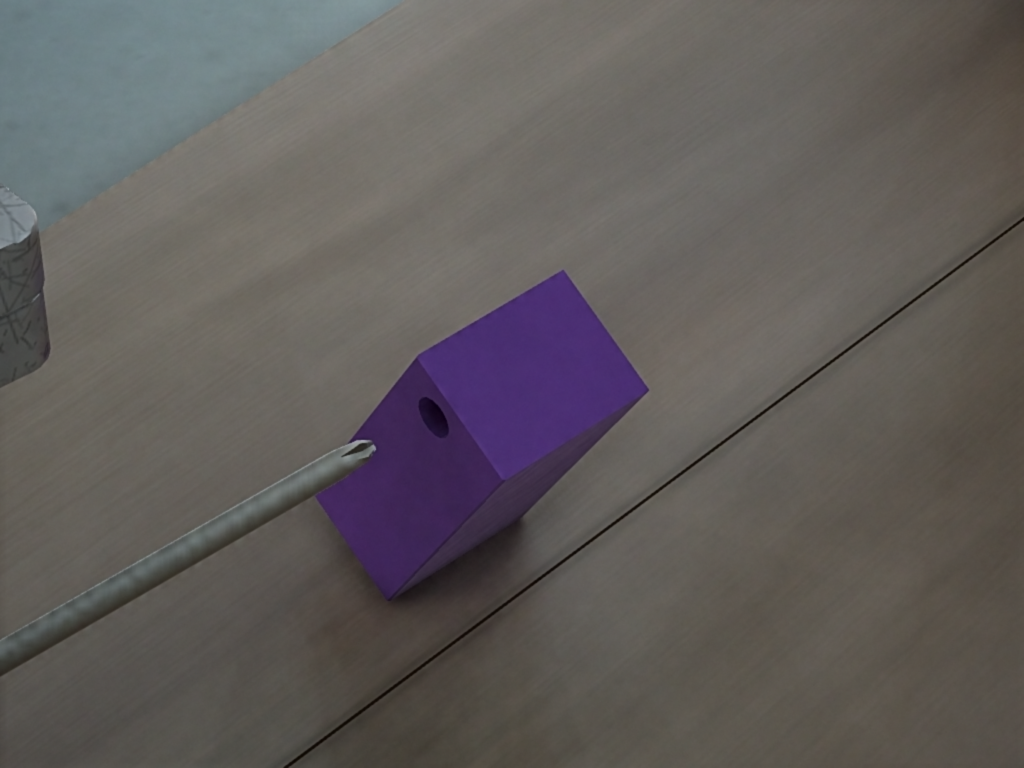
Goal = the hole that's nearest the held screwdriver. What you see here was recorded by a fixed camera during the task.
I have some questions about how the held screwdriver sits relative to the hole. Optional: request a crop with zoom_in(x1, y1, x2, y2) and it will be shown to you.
zoom_in(230, 330, 480, 580)
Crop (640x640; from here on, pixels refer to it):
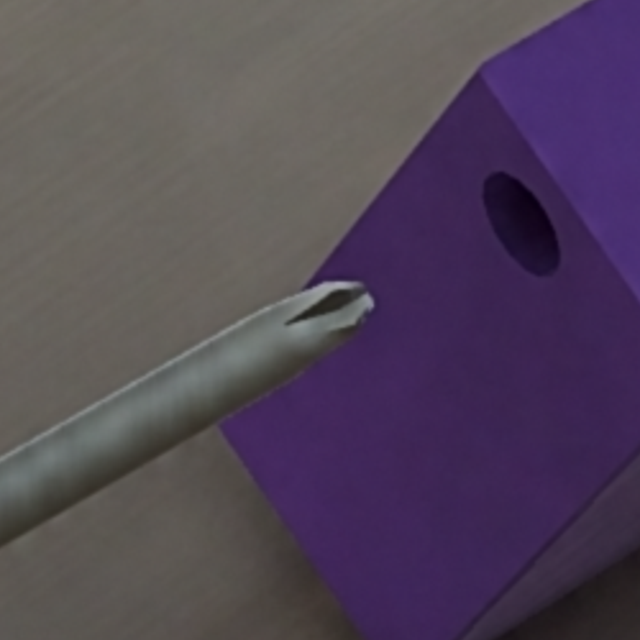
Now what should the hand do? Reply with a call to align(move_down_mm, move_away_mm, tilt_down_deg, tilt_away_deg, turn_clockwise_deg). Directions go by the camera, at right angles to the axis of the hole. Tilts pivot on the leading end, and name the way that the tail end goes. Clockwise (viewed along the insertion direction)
align(1.4, 0.9, 1, 0, 0)
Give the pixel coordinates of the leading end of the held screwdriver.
(366,293)
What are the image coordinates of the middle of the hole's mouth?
(521,224)
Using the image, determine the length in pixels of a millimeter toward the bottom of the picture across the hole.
14.5
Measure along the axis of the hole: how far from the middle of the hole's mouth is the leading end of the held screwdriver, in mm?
13.2 mm
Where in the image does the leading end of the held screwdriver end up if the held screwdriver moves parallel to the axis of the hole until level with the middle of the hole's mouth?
(515,203)
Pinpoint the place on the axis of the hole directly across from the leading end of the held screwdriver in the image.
(372,314)
